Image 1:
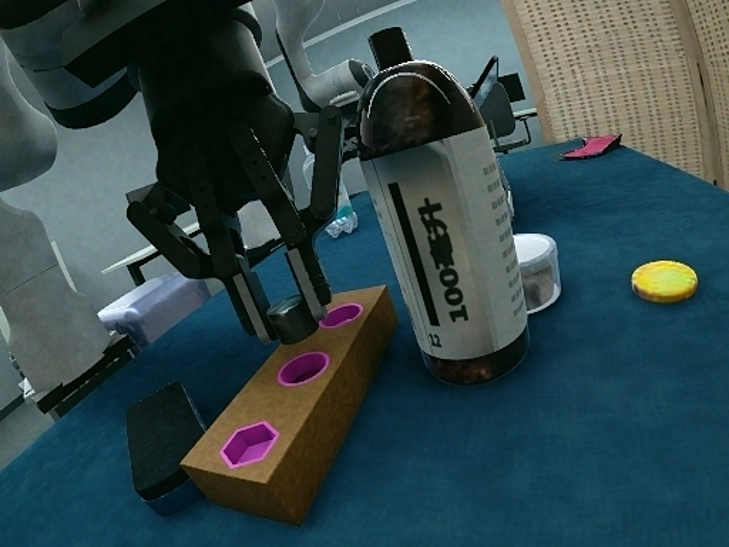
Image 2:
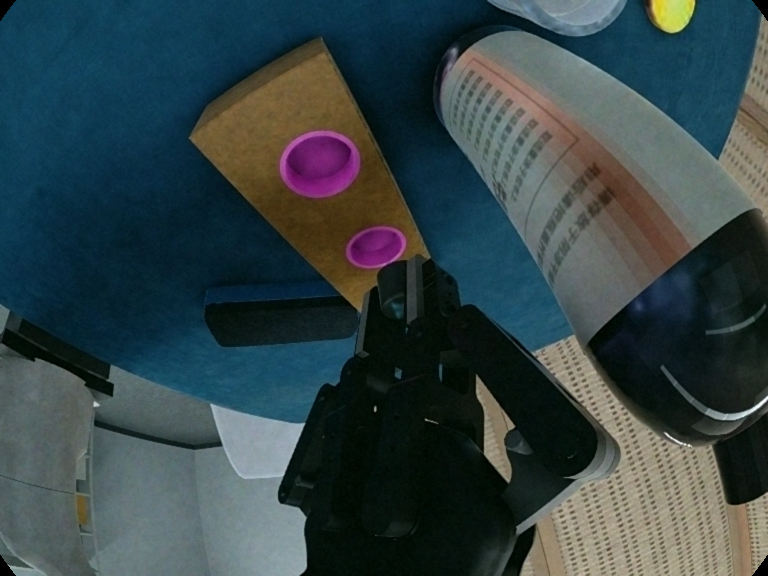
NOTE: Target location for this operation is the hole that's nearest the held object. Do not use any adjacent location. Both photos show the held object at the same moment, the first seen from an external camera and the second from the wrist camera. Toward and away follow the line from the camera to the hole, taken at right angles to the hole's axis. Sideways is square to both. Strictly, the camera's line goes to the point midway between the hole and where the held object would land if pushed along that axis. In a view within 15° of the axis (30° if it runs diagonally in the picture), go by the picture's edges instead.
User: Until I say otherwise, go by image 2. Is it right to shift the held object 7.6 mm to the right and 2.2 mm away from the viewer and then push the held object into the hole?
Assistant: No. That move goes the wrong way. Tilt the held object's back end 4.8° to the right, pivoting on its leading end. Move the held object 7.6 mm to the left and 2.2 mm away from the viewer. Then slide it straight in.
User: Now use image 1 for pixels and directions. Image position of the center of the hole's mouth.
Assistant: (303, 368)
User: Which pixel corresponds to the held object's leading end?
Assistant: (300, 333)
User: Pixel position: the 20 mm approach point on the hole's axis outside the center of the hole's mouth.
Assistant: (288, 338)
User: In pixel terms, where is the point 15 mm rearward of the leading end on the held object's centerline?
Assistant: (287, 308)
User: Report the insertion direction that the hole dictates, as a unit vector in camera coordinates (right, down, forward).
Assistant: [0.32, 0.89, 0.32]
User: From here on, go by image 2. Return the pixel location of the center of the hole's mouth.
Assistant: (376, 248)
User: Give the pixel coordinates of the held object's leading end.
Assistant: (399, 275)
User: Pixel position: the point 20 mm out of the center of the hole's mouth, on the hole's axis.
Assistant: (384, 279)
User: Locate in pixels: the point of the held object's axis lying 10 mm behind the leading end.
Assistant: (403, 292)
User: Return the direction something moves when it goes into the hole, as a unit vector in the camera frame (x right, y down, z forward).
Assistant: [-0.21, -0.81, 0.55]
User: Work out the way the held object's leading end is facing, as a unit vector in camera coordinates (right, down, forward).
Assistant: [-0.13, -0.82, 0.56]
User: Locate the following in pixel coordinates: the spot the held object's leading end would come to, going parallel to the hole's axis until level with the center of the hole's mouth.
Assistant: (389, 241)
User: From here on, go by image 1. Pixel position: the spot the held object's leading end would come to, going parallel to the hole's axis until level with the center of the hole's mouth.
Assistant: (315, 366)
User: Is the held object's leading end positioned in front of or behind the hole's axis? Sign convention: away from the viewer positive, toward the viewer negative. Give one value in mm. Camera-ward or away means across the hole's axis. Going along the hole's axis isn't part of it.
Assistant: -4.4
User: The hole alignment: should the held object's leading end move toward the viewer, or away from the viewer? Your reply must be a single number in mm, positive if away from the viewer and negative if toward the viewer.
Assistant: 4.4
